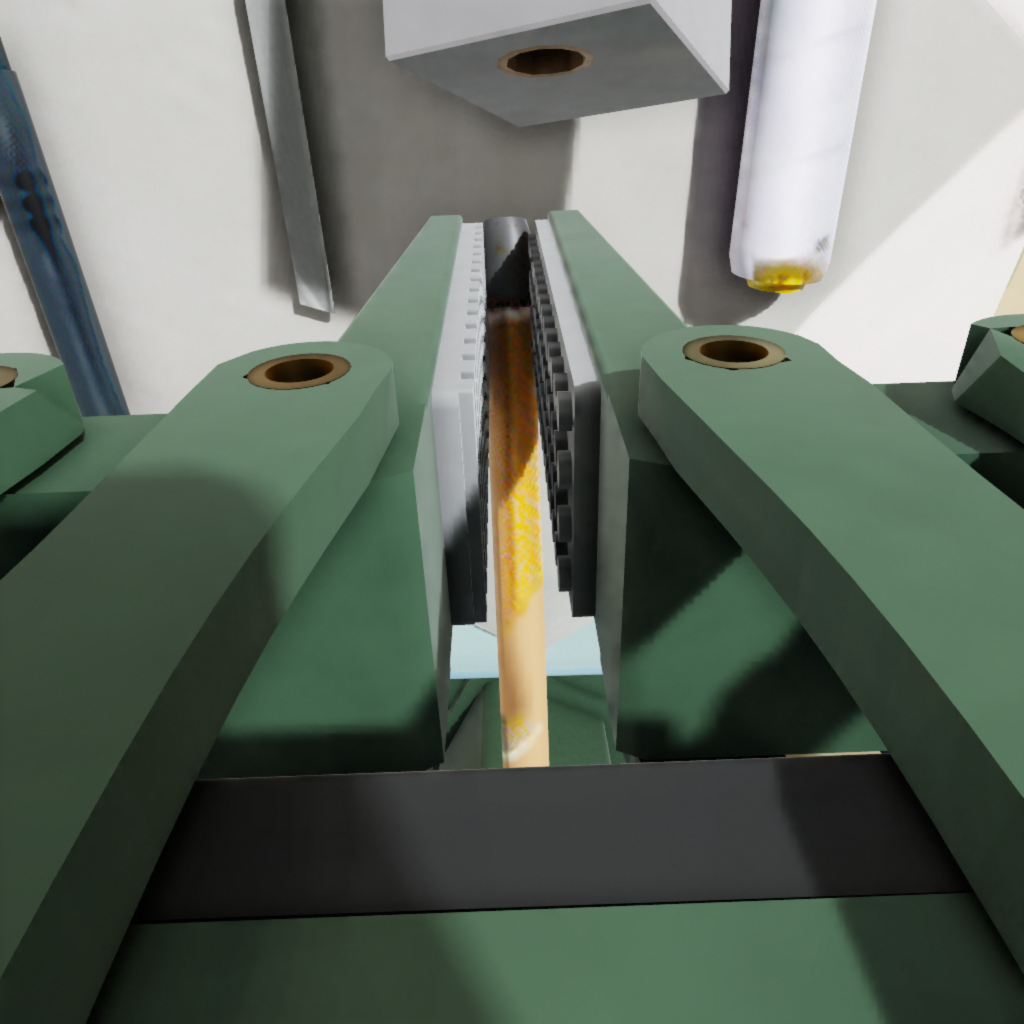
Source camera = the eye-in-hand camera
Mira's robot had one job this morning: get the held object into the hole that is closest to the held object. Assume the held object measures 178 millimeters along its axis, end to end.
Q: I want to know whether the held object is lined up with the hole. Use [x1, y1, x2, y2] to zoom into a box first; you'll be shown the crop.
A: [330, 20, 760, 450]
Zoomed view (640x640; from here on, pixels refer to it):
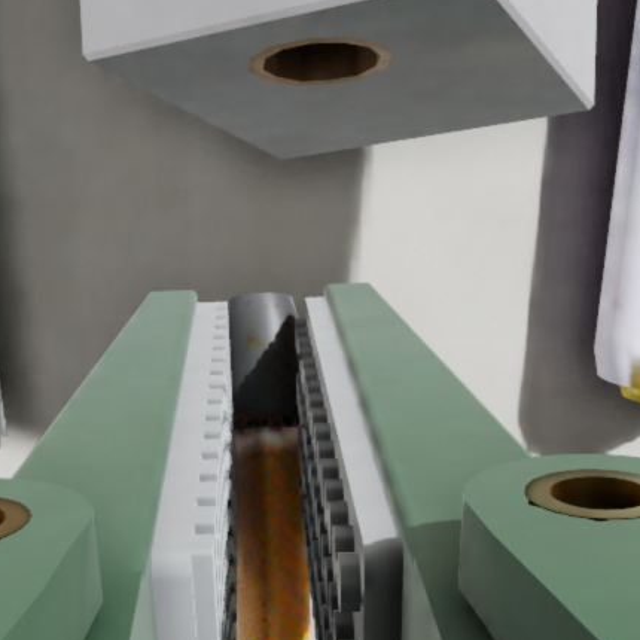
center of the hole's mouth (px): [321, 63]
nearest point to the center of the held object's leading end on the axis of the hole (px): [324, 292]
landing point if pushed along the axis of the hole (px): [254, 73]
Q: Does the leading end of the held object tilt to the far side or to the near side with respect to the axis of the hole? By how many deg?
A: far side, 1°
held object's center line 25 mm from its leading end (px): [269, 546]
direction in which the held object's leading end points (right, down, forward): [-0.04, -0.98, -0.19]
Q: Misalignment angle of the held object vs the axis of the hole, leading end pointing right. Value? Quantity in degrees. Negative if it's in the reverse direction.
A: -1
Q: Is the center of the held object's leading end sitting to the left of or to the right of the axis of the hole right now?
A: left
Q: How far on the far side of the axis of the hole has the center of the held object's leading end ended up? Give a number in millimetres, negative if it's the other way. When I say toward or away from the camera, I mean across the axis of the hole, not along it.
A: 2.3
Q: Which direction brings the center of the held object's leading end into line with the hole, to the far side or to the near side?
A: near side
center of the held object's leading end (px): [260, 297]
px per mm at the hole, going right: 10.4
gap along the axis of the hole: 20.9 mm
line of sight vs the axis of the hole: 73°
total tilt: 1°
